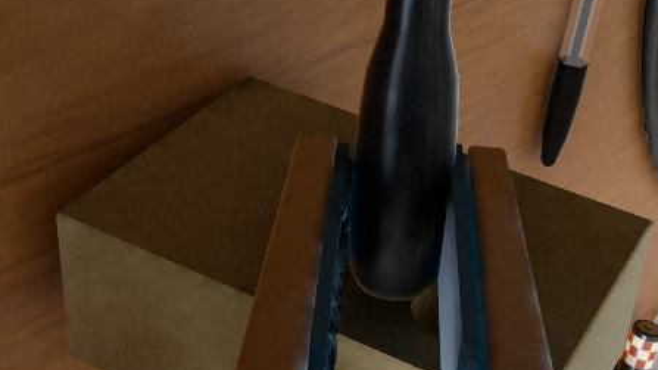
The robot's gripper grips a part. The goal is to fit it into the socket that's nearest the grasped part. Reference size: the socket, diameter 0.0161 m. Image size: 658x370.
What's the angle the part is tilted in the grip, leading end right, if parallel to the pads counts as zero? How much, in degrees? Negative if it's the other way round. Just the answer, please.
1
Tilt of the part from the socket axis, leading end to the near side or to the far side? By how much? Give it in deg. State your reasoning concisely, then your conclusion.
Leading end at [393, 287]
30 mm back along its center line: [408, 114]
If it were straight, that would be at [408, 130]
The difference has a component of 18.0 px to the far side
At about 3.67 px/mm, that's 18.0 / 3.67 = 4.9 mm
Its tail end leans asin(4.9 / 30) = 9° that way, so its leading end points to the near side
Final answer: near side, 9°
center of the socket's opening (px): [461, 309]
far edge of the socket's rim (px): [464, 276]
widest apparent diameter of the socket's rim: 100 px
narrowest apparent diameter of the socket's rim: 68 px
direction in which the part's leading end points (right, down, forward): [-0.10, 0.92, 0.37]
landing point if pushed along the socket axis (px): [392, 300]
